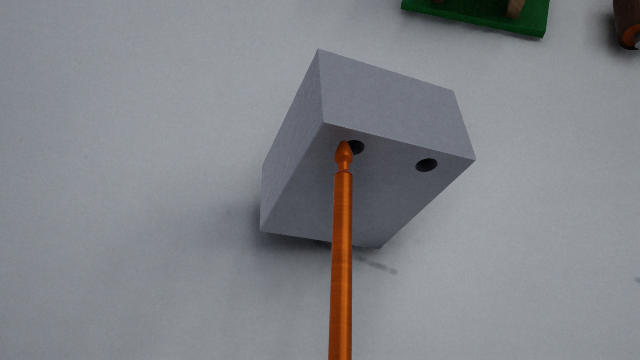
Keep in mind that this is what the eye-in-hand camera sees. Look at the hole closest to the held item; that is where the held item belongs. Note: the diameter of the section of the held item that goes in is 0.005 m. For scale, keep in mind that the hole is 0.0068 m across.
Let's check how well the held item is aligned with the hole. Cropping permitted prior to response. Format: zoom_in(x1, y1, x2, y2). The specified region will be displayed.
zoom_in(260, 120, 410, 270)
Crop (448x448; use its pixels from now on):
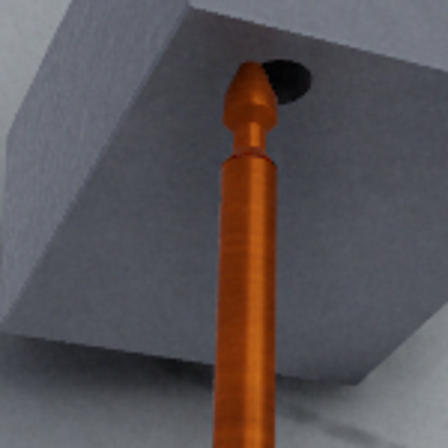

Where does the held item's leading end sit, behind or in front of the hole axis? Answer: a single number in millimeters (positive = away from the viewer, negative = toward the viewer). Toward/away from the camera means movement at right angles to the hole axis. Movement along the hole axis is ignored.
-4

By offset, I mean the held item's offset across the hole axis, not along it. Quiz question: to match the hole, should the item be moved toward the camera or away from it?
Away from it

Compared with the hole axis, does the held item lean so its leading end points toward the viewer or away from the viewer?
Toward

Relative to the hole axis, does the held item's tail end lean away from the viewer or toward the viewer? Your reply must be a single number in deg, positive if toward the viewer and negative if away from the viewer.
-3

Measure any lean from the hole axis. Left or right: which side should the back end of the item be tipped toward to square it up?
Right

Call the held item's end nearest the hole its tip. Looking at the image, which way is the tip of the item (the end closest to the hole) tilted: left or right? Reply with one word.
right

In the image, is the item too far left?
Yes

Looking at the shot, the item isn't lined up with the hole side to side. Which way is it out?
Left
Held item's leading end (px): (250, 66)
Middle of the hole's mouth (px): (277, 83)
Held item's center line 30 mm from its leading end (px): (245, 360)
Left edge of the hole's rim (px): (241, 87)
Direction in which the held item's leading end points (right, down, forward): [0.04, -0.85, 0.53]
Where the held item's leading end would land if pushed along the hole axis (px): (249, 55)
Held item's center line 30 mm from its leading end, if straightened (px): (280, 348)
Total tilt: 7 degrees
